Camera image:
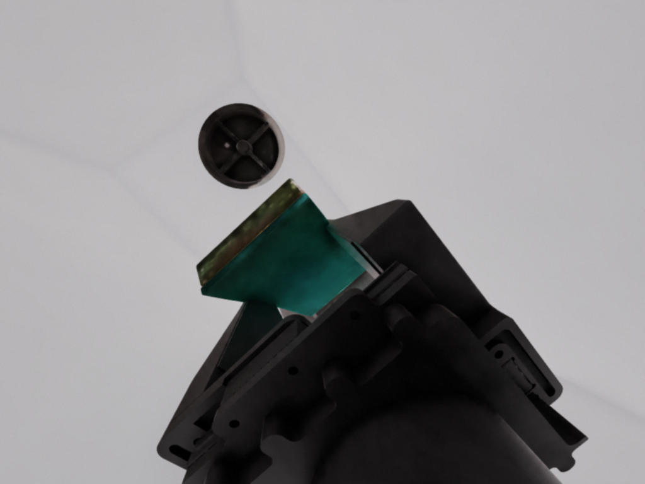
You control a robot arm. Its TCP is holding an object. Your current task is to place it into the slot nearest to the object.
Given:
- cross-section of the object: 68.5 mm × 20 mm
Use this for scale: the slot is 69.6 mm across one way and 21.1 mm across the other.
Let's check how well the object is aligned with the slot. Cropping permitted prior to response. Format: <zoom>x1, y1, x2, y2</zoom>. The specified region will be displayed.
<zoom>210, 190, 400, 380</zoom>
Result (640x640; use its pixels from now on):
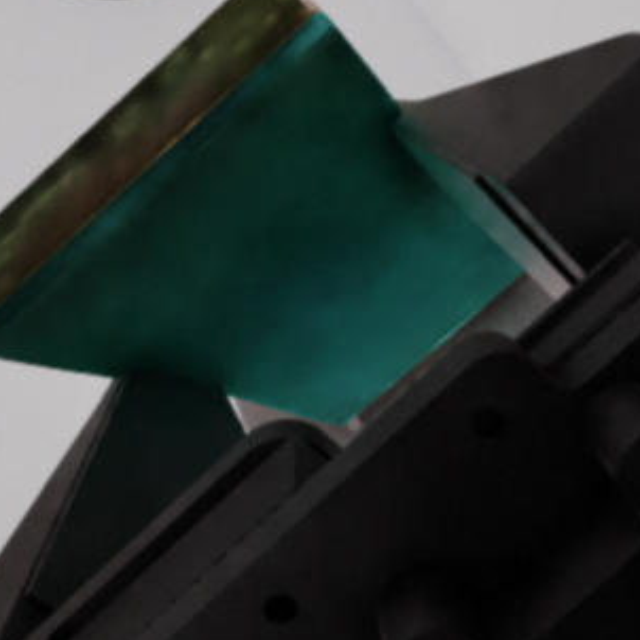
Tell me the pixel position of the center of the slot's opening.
(422, 318)
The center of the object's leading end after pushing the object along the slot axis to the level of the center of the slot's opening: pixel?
(421, 317)
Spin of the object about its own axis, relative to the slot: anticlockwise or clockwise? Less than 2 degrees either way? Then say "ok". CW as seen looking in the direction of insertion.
ok
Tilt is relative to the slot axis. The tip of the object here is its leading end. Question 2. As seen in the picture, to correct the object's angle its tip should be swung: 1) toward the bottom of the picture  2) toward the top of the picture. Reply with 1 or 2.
2
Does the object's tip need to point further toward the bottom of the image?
No
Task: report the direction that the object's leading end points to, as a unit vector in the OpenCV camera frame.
[0.43, 0.38, 0.82]
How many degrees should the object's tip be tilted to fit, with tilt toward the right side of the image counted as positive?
-10°
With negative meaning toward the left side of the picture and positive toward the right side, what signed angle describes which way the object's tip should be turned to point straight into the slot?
-10°
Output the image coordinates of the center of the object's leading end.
(419, 317)
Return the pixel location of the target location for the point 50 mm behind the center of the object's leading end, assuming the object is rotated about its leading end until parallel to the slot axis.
(369, 309)
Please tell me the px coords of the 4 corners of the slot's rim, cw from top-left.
(307, 370), (491, 205), (544, 262), (352, 432)
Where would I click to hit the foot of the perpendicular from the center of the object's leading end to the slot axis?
(420, 317)
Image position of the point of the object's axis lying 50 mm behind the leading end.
(330, 266)
